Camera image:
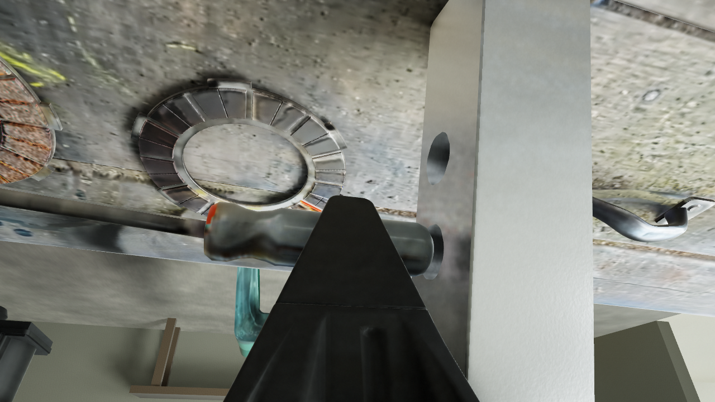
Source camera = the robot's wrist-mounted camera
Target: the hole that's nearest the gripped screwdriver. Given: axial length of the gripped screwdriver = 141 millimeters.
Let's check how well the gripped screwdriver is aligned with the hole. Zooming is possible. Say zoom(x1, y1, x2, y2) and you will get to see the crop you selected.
zoom(290, 110, 550, 370)
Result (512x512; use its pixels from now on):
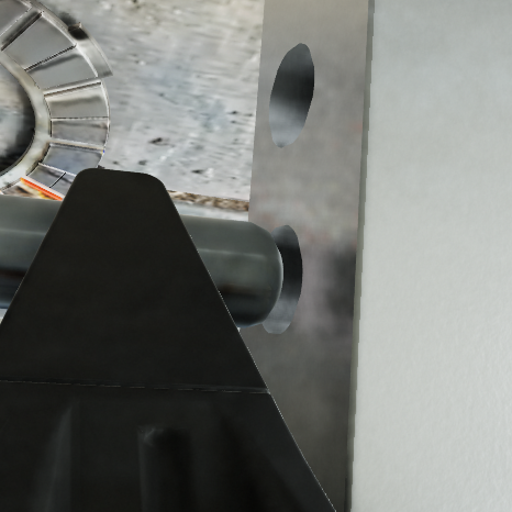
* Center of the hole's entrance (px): x=278, y=279
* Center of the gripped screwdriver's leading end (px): x=270, y=279
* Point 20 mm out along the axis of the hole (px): x=144, y=262
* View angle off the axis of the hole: 66 deg
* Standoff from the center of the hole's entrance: 2.7 mm
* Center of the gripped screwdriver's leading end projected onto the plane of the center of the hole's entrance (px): x=289, y=281
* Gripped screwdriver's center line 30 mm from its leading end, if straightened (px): x=56, y=252

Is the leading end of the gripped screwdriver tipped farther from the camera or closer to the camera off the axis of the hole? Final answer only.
Closer

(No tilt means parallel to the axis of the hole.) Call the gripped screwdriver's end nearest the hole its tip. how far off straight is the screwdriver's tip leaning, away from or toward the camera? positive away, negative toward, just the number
-2°

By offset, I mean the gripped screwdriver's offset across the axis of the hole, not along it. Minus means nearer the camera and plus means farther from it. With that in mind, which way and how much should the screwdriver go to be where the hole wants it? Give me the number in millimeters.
+3.8 mm

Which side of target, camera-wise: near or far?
Near.
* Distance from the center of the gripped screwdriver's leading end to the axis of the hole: 3.8 mm
